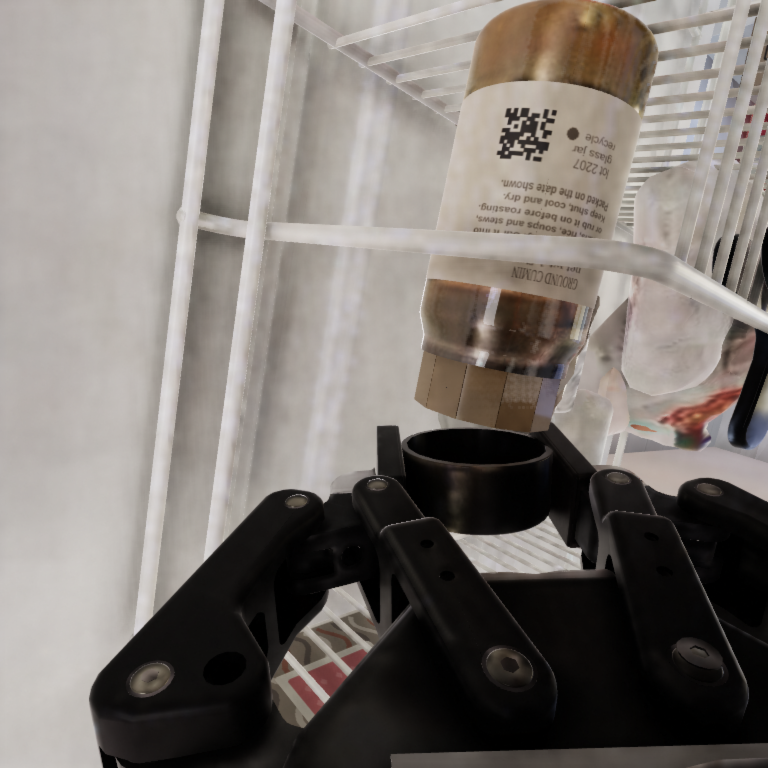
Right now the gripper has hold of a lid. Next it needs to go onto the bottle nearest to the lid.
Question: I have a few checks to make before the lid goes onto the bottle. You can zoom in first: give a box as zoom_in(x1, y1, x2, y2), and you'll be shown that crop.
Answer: zoom_in(370, 300, 640, 570)
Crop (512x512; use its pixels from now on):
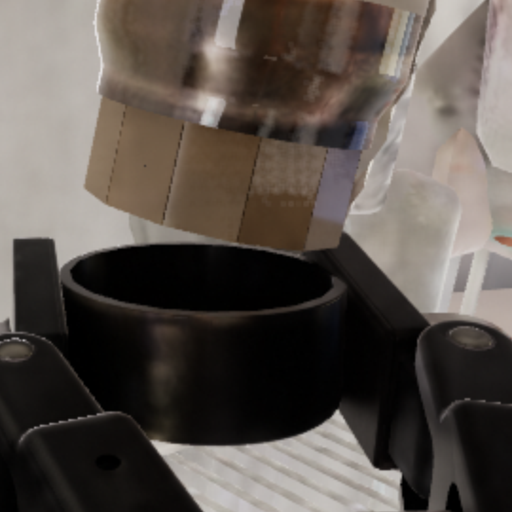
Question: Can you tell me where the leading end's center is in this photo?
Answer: [199, 273]
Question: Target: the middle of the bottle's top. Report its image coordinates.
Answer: [209, 212]
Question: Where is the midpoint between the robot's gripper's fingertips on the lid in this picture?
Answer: [172, 281]
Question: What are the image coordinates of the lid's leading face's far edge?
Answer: [205, 241]
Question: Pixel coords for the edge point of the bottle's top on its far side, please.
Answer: [213, 193]
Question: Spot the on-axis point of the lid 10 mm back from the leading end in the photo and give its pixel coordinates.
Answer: [197, 335]
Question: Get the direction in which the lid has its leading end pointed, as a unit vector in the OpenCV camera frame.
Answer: [-0.01, -0.99, -0.15]
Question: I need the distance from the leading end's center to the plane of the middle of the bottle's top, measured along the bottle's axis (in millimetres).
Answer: 10.2
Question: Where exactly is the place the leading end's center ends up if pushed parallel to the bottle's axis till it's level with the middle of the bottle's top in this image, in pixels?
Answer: [213, 210]
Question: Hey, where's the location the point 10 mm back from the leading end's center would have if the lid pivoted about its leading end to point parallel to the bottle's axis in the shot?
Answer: [185, 334]
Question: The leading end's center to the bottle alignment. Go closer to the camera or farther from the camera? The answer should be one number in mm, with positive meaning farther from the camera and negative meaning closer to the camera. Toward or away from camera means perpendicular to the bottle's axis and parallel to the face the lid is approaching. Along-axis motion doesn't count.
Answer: -2.6
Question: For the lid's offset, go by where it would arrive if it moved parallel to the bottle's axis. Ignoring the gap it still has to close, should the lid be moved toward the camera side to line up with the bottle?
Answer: Yes
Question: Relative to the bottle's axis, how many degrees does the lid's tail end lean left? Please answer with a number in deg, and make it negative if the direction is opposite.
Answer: -11
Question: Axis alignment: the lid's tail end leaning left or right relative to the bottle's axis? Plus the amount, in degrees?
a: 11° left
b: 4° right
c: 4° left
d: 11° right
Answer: d
